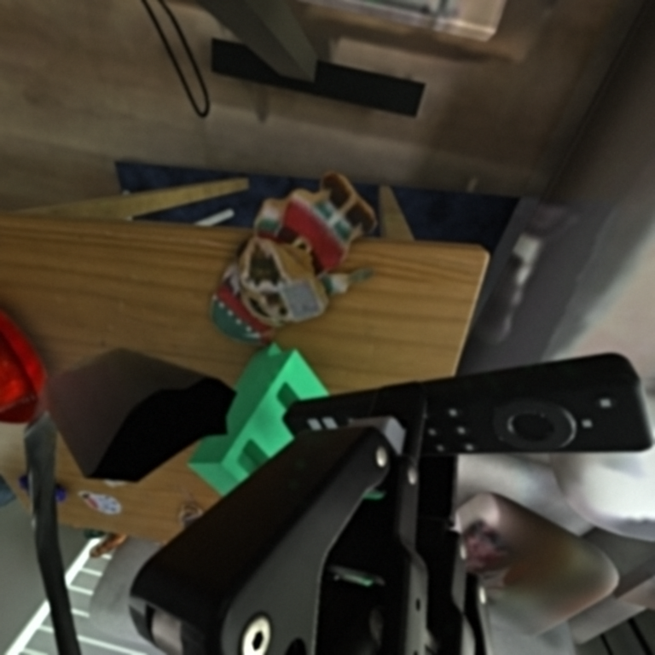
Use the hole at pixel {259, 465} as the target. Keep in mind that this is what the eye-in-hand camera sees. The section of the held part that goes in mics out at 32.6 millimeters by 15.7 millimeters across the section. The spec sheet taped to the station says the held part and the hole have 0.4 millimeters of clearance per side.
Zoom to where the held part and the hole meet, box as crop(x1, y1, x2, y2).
crop(130, 250, 490, 610)
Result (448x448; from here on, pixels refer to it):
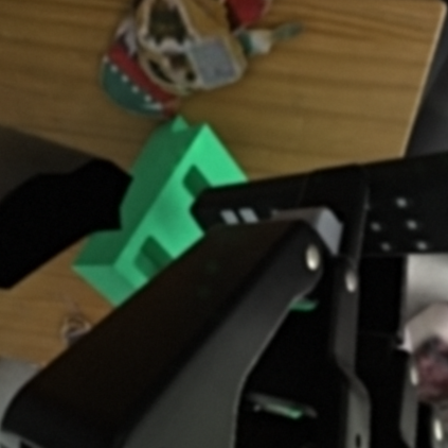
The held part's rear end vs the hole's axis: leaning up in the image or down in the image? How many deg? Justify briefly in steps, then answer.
Leading end at x=208, y=222
50 mm back along its center line: x=297, y=215
If it were straight, that would be at x=298, y=213
The difference has a component of 1.2 px down in the image
At about 2.56 px/mm, that's 1.2 / 2.56 = 0.5 mm
Its rear end leans asin(0.5 / 50) = 1° that way, so its leading end points up in the image
So: 1° down
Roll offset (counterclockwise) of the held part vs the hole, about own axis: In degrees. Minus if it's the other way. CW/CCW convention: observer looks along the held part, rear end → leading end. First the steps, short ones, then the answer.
Across its leading end, its midline runs from x=192, y=199 to x=223, y=244
Matched to the hole, that would run from x=191, y=201 to x=225, y=241
So it's rolled about 7° clockwise
So: -7
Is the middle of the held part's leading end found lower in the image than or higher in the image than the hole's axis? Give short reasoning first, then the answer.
Leading end at x=208, y=222, hole at x=161, y=268
Gap along the axis ≈ 26.6 mm
Pushed straight in, it lands at x=171, y=225
Its miss has a component of 42.0 px up in the image
Scale that way ≈ 2.12 px/mm
Offset = 42.0 / 2.12 = 19.8 mm
So: Higher
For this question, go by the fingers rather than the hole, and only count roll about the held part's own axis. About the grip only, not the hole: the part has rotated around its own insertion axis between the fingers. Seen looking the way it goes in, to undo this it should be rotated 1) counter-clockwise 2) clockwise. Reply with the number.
1
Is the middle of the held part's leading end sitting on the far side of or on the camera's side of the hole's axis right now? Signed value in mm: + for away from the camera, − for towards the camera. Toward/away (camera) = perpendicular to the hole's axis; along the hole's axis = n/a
5.8
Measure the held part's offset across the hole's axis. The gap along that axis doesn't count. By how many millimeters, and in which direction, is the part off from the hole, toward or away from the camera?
5.8 mm away from the camera
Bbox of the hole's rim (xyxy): [130, 232, 188, 304]
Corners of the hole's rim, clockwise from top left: x=149, y=232, x=188, y=273, x=173, y=304, x=130, y=262
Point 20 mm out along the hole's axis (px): x=190, y=268
